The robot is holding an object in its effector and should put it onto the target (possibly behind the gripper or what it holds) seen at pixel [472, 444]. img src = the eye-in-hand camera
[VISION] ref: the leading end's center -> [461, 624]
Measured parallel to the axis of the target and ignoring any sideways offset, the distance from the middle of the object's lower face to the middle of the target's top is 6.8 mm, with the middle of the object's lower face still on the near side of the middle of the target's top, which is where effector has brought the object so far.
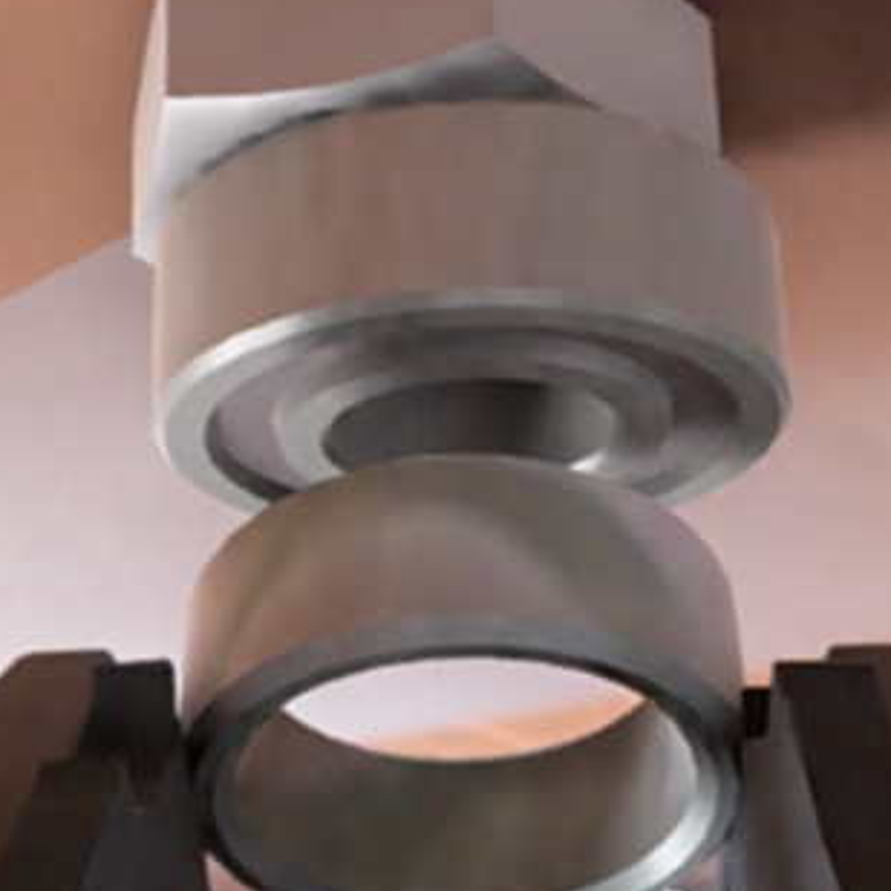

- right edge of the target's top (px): [792, 437]
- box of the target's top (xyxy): [155, 304, 791, 550]
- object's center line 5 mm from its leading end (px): [464, 753]
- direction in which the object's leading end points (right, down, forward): [-0.03, -0.77, 0.63]
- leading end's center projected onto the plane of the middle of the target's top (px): [457, 428]
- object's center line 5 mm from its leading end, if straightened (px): [464, 776]
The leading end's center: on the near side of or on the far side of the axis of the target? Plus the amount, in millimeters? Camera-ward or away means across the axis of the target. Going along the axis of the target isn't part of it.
near side, 1.4 mm
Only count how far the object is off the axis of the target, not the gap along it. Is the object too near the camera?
Yes
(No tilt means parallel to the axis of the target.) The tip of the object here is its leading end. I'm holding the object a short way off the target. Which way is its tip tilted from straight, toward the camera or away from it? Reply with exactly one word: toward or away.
away
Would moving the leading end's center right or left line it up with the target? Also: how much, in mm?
right, 0.5 mm
